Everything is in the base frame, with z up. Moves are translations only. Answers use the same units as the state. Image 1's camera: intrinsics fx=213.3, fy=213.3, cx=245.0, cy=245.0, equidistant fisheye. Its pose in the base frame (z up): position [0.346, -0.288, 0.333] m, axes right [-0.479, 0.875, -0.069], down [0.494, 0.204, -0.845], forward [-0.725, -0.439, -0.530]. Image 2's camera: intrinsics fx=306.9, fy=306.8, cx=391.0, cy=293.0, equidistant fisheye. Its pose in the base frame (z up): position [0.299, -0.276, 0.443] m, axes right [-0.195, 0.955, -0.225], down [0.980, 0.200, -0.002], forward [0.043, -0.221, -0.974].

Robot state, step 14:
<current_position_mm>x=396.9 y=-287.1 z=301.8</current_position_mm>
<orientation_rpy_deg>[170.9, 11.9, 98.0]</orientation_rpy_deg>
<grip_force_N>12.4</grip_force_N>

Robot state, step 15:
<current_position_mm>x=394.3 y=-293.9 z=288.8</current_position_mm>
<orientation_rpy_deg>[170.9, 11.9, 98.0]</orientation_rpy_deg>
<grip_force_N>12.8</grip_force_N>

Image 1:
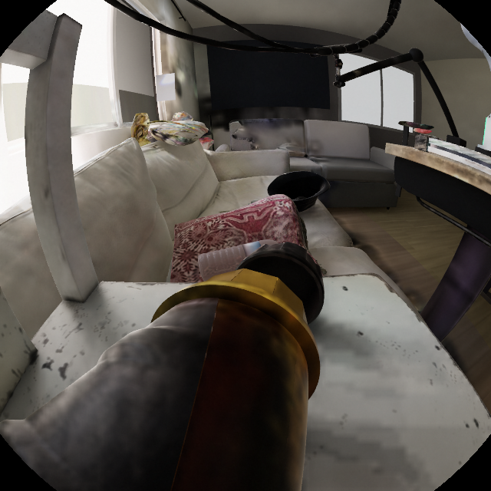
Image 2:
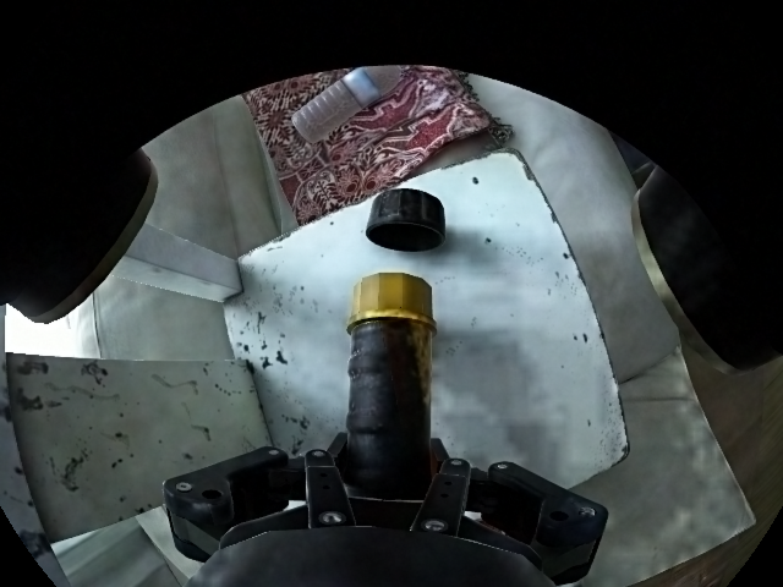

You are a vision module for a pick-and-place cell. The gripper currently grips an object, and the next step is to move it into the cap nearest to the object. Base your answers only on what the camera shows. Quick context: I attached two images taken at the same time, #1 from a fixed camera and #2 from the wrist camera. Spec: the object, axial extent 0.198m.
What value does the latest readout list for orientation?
[170.9, 11.9, 98.0]
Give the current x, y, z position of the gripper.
x=394.3 y=-293.9 z=288.8
